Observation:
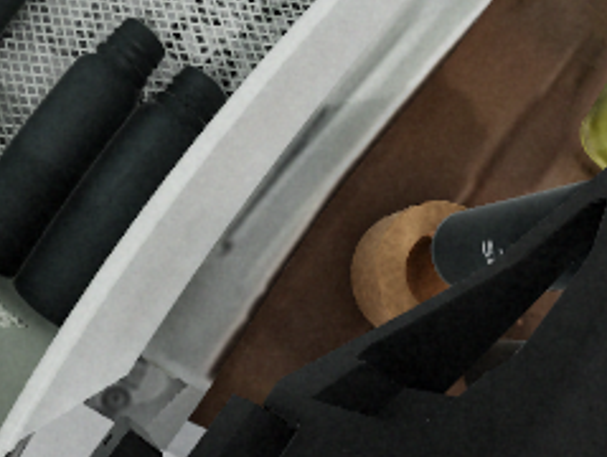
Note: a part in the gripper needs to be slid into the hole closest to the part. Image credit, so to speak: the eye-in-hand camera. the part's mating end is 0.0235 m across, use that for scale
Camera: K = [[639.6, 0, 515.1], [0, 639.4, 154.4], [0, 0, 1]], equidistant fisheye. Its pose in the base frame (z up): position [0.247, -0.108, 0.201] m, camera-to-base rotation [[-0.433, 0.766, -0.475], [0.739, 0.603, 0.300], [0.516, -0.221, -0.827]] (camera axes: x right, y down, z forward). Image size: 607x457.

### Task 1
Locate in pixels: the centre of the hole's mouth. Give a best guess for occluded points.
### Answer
(443, 271)
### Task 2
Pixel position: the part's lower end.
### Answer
(465, 251)
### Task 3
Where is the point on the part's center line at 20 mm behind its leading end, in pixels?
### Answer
(501, 246)
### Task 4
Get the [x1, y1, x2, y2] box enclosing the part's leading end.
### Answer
[429, 211, 499, 291]
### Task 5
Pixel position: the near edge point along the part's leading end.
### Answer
(429, 257)
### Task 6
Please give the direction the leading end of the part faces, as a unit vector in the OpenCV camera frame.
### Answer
[-0.55, 0.19, 0.82]
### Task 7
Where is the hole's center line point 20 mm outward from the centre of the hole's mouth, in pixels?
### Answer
(474, 266)
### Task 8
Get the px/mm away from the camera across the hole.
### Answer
3.0
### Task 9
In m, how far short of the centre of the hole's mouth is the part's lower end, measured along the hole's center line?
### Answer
0.010 m
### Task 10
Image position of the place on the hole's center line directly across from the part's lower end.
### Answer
(459, 269)
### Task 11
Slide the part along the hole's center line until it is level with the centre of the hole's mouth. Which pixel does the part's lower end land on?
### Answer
(449, 254)
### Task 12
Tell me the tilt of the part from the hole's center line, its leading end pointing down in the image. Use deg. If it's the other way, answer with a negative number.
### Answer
-2
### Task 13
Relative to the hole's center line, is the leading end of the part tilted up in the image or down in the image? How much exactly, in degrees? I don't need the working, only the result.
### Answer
up, 2°
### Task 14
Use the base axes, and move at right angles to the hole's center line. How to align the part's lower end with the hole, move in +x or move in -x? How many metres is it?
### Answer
+x, 0.006 m
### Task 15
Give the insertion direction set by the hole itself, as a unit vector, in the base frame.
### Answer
[0.00, 0.00, -1.00]
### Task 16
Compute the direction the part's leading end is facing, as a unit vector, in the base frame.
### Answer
[-0.01, -0.05, -1.00]
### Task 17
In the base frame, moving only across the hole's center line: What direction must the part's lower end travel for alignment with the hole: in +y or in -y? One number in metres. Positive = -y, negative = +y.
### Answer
-0.001
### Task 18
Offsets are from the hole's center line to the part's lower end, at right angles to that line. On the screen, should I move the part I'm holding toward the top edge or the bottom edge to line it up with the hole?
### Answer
bottom
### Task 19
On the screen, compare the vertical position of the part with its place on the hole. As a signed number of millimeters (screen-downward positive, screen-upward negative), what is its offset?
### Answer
-5 mm
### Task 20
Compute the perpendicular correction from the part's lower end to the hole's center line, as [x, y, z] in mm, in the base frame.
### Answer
[5.5, 1.0, 0.0]
